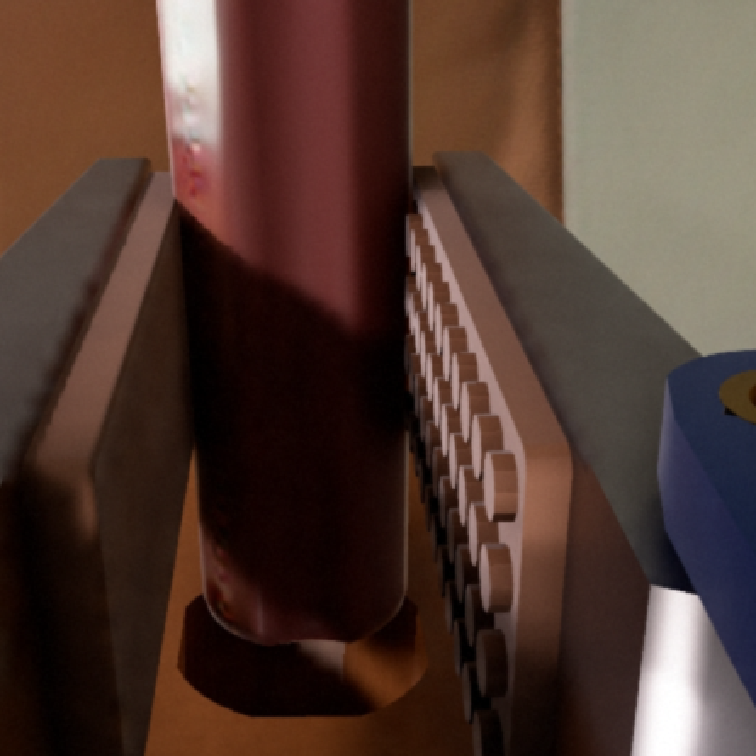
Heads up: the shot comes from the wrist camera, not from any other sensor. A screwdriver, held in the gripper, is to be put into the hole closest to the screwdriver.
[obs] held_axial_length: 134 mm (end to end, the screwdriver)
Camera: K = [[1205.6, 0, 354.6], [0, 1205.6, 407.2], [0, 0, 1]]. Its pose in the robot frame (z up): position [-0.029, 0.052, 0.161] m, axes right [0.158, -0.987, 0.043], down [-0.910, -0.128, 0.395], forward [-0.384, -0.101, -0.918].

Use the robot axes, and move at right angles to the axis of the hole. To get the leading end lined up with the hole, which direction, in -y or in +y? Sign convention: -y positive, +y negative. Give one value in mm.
0
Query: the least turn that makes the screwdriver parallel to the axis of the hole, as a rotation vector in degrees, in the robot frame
[0, 0, -4]
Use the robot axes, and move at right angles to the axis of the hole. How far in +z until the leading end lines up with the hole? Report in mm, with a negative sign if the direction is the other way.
5
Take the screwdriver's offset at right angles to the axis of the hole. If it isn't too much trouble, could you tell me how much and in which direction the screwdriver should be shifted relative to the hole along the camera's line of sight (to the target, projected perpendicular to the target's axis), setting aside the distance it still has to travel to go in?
5 mm toward the camera
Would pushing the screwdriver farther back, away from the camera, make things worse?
Yes
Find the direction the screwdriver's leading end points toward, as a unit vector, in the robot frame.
[-0.99, -0.17, 0.00]
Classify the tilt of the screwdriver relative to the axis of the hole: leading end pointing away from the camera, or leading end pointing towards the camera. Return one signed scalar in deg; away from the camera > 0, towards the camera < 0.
0
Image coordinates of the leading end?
(308, 596)
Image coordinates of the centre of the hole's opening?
(305, 636)
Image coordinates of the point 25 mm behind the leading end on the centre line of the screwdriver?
(299, 335)
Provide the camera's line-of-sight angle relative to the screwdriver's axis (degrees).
58
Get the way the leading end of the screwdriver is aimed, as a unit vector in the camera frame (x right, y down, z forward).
[0.01, 0.92, 0.40]
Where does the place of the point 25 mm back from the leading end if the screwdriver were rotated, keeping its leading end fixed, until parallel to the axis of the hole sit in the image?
(318, 335)
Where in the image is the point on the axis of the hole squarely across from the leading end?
(305, 629)
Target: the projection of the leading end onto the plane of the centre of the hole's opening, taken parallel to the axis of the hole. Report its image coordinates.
(308, 602)
